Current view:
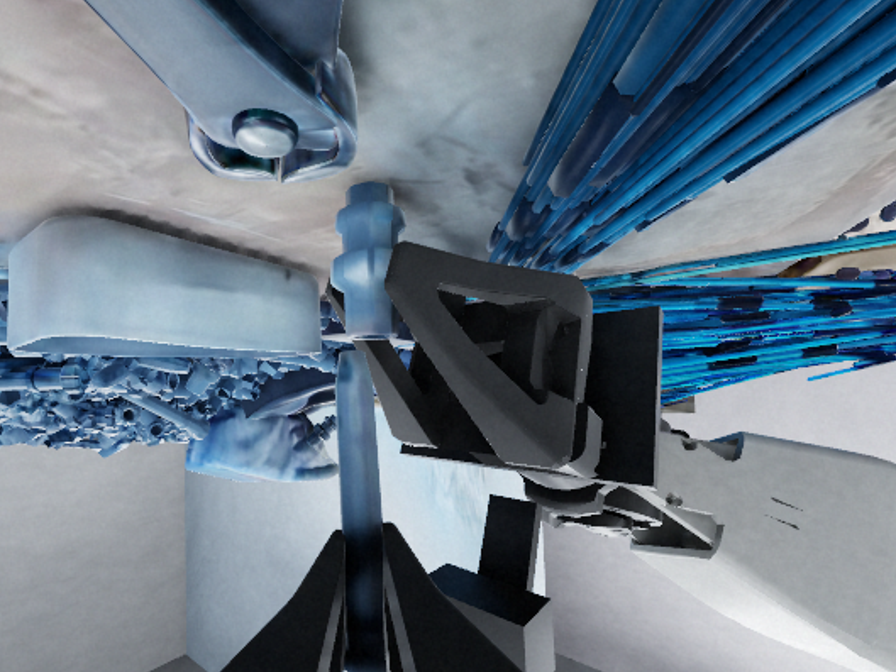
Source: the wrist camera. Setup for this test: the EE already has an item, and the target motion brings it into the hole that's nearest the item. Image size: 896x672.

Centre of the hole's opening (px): [372, 337]
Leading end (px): [351, 352]
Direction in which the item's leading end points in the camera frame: [-0.06, -0.99, 0.16]
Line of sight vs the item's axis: 79 deg
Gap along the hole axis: 5 mm
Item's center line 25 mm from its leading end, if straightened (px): [354, 445]
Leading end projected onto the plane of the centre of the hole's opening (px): [351, 335]
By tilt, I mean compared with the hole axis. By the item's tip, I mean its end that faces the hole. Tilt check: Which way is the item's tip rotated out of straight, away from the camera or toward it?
The tip is rotated 6° away from the camera.
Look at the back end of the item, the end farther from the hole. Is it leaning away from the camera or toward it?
Toward it
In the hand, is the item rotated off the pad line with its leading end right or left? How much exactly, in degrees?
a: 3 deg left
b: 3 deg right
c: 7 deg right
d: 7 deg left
a
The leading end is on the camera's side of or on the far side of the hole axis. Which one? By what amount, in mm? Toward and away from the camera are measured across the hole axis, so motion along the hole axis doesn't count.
Unclear from this view: probably between 21 mm to the camera's side and 3 mm to the camera's side. A closer look or another angle would help.
